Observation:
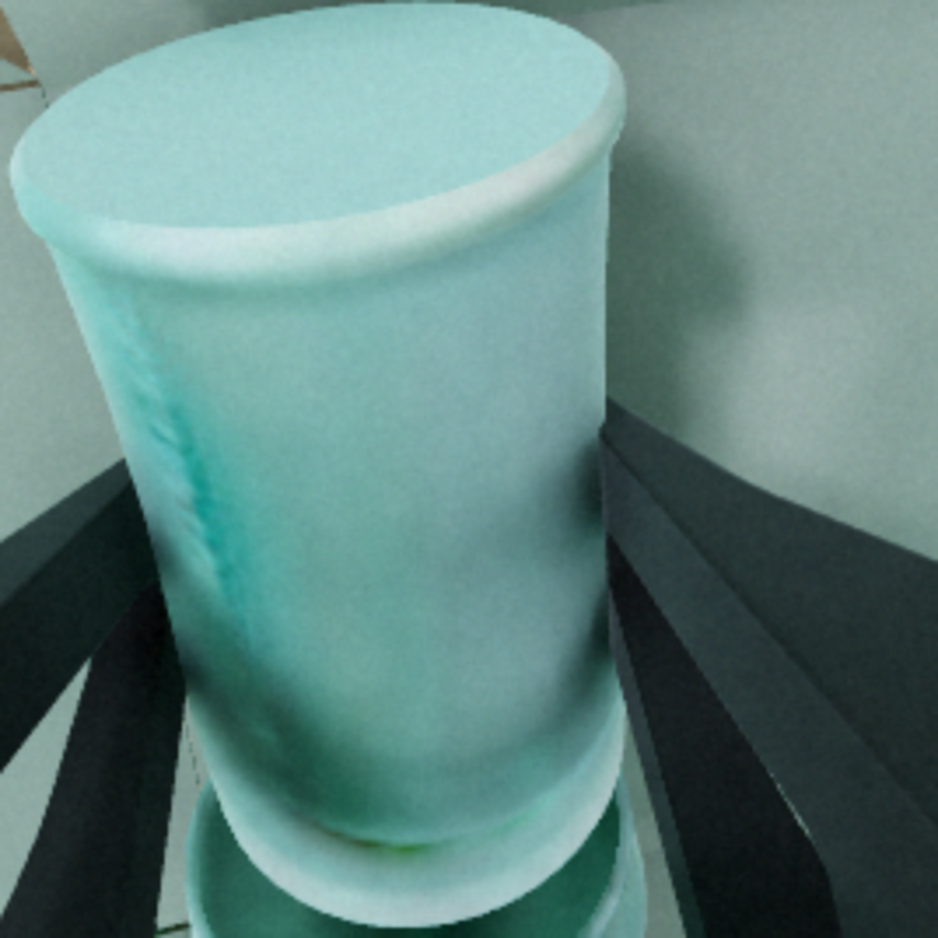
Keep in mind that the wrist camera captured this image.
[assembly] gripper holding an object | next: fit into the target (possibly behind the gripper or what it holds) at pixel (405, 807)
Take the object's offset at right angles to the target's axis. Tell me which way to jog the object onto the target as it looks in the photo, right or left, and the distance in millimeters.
Left, 3 millimeters

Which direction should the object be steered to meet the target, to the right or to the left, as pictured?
It should be steered to the left.

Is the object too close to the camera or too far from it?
Too far

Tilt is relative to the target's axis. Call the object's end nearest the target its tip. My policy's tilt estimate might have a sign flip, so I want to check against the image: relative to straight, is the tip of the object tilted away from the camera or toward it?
The tip is tilted away from the camera.

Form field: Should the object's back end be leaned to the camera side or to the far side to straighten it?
The back end should be leaned 11° to the far side.
